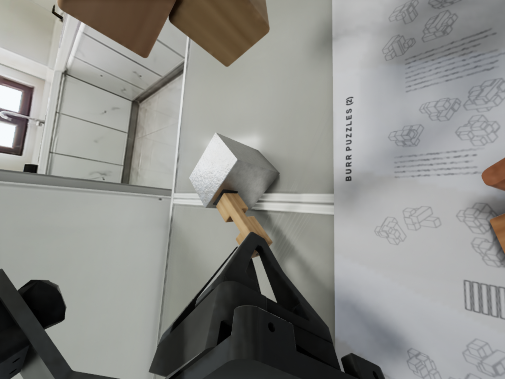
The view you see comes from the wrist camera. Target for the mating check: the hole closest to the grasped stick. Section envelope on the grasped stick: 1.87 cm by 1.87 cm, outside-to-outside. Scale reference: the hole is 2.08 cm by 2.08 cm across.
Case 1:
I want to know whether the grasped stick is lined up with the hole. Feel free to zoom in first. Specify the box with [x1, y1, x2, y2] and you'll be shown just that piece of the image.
[180, 150, 280, 250]
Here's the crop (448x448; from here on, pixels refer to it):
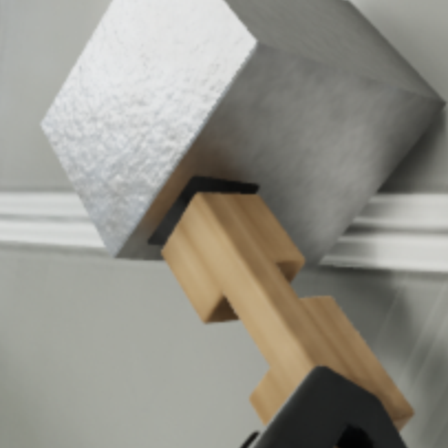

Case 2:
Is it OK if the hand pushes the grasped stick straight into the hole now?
Not yet. Twist the grasped stick 5° clockwise, as seen from its rear end. Then guide it straight in.
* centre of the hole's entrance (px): (204, 214)
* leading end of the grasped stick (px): (209, 222)
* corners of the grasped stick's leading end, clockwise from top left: (194, 190), (260, 192), (223, 250), (157, 252)
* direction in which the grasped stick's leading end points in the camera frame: [-0.52, -0.66, 0.53]
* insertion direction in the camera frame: [-0.51, -0.67, 0.54]
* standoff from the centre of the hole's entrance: 0.22 cm
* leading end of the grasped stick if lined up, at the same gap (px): (209, 221)
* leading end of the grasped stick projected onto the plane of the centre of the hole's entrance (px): (205, 215)
